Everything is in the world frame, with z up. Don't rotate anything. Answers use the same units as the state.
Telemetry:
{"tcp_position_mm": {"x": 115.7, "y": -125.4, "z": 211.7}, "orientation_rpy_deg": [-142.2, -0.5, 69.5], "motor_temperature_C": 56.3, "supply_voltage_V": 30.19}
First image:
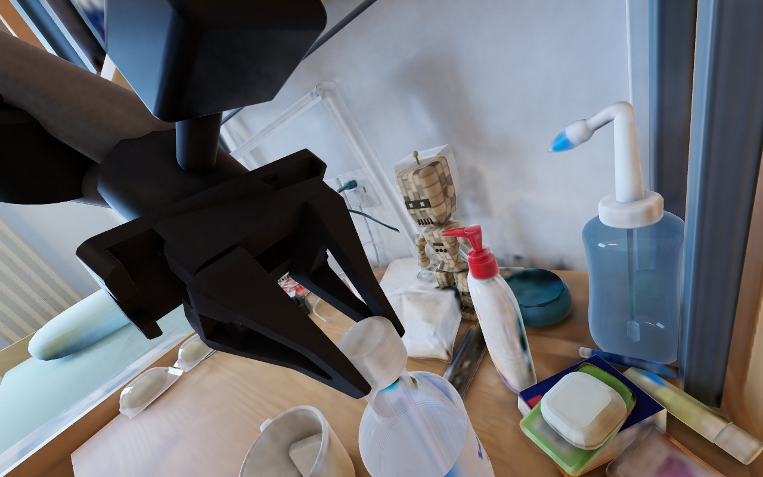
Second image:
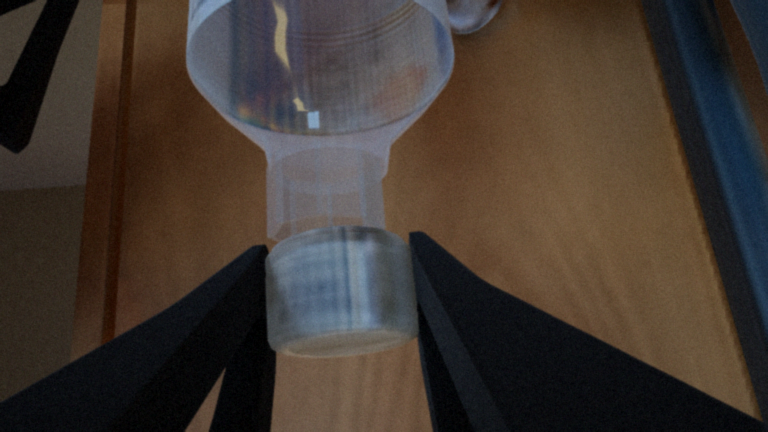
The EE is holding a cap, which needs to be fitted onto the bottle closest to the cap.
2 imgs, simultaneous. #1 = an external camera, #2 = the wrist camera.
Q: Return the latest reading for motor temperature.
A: 56.3 C

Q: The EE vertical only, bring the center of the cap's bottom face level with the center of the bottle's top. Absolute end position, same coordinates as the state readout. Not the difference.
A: {"x": 115.7, "y": -125.4, "z": 208.1}
